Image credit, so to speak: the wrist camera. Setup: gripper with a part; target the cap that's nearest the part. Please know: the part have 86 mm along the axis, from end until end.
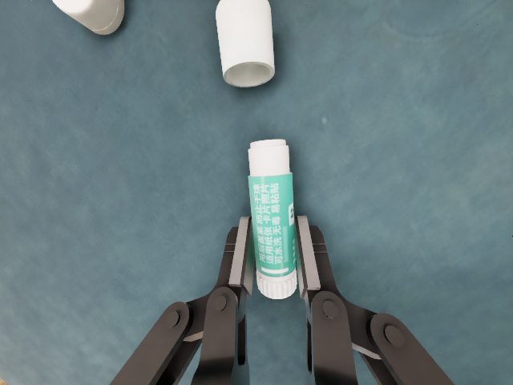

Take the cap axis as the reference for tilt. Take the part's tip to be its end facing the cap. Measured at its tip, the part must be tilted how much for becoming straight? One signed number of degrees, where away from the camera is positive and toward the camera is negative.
-2.0°
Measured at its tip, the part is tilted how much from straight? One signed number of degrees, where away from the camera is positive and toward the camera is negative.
+2.0°
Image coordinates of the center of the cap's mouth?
(249, 76)
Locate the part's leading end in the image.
(267, 142)
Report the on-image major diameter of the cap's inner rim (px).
45
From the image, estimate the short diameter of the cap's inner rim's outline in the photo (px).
22
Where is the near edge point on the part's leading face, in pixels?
(268, 139)
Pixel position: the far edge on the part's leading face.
(267, 143)
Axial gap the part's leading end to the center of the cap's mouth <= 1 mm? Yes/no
no
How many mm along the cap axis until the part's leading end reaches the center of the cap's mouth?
32 mm
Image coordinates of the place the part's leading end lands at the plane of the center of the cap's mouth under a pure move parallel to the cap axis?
(262, 74)
